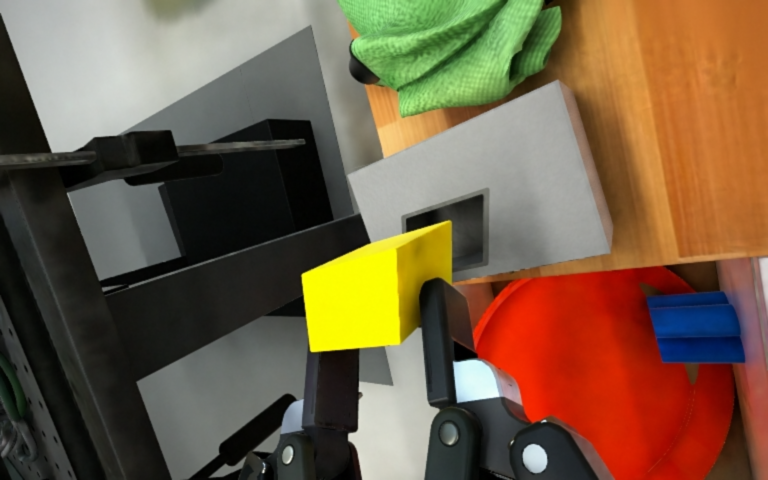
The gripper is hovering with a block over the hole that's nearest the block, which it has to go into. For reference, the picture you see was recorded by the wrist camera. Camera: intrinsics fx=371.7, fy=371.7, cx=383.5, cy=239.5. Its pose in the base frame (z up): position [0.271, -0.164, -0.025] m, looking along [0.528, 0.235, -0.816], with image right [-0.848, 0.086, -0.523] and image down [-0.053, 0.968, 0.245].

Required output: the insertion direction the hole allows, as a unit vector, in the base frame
[0.00, 0.00, -1.00]

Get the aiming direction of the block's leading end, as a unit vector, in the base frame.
[0.00, 0.00, -1.00]

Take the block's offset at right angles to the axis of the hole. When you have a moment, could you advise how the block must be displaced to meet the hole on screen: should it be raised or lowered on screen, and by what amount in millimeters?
Raised, 3.6 mm

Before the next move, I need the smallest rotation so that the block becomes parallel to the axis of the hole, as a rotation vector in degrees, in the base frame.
[0, 0, 0]

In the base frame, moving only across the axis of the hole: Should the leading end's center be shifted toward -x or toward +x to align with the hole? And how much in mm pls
0.8 mm -x

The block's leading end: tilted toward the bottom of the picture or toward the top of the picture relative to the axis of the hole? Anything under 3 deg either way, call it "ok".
ok

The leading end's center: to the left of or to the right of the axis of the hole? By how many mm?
0.5 mm left
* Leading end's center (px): (408, 267)
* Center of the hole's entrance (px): (442, 239)
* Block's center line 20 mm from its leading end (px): (382, 285)
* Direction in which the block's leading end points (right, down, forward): [0.52, -0.24, 0.82]
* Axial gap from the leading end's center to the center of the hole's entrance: 32.8 mm
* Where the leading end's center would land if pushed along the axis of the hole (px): (441, 246)
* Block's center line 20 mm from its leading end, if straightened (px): (382, 285)
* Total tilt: 0 deg
